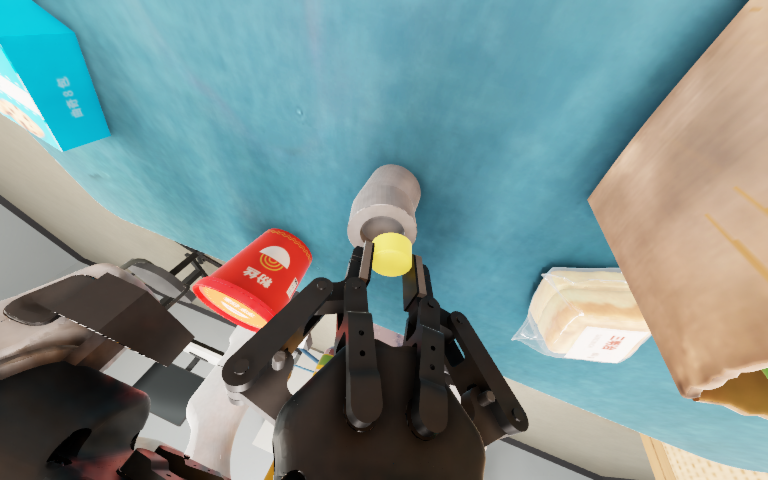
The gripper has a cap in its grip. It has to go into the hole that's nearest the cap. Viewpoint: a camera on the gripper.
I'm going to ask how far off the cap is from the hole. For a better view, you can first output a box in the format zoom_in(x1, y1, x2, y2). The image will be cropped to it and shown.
zoom_in(340, 170, 460, 290)
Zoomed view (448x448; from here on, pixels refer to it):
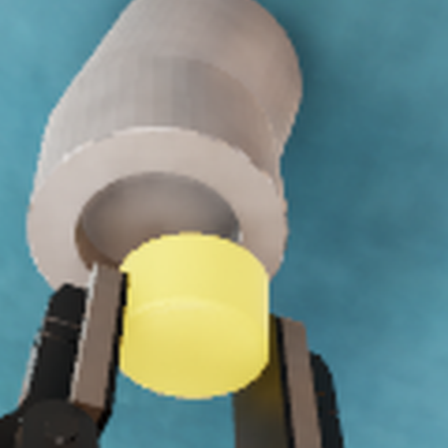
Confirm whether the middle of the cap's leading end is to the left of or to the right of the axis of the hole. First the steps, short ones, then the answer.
Leading end at (192, 287), hole at (157, 240)
Gap along the axis ≈ 17.5 mm
Pushed straight in, it lands at (191, 233)
Its miss has a component of 33.8 px to the right
Scale that way ≈ 4.53 px/mm
Offset = 33.8 / 4.53 = 7.5 mm
Answer: right
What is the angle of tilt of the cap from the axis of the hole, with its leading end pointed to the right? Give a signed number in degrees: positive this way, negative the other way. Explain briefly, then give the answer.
Leading end at (192, 287)
10 mm back along its center line: (190, 325)
If it were straight, that would be at (193, 322)
The difference has a component of 3.0 px to the left
At about 5.1 px/mm, that's 3.0 / 5.1 = 0.6 mm
Its back end leans asin(0.6 / 10) = 3° that way, so its leading end points to the right
Answer: 3
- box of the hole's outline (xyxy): [75, 171, 240, 300]
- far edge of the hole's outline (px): (158, 300)
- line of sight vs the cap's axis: 48°
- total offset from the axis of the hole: 7.7 mm
